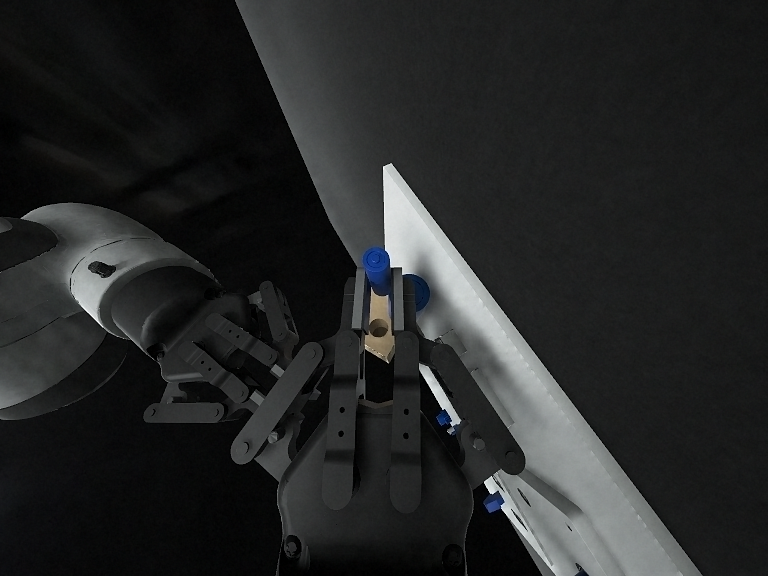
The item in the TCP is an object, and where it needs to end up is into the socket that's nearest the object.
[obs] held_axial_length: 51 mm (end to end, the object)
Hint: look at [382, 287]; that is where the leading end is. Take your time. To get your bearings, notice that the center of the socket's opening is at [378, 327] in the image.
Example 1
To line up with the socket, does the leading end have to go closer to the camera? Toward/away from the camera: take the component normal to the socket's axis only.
Yes
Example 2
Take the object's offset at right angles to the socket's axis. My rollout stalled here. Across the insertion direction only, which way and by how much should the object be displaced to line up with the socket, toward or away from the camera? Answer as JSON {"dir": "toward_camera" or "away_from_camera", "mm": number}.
{"dir": "toward_camera", "mm": 6}
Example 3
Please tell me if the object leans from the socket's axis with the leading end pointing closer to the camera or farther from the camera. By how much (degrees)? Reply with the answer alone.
Farther, 9.2 degrees
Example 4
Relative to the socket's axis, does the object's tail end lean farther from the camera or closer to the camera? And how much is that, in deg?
Closer, 9.2 degrees
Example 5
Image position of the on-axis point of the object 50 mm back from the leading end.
[375, 258]
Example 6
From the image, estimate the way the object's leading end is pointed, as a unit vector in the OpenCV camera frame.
[0.06, 0.29, 0.96]
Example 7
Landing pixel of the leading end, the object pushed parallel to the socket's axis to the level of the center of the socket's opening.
[388, 319]
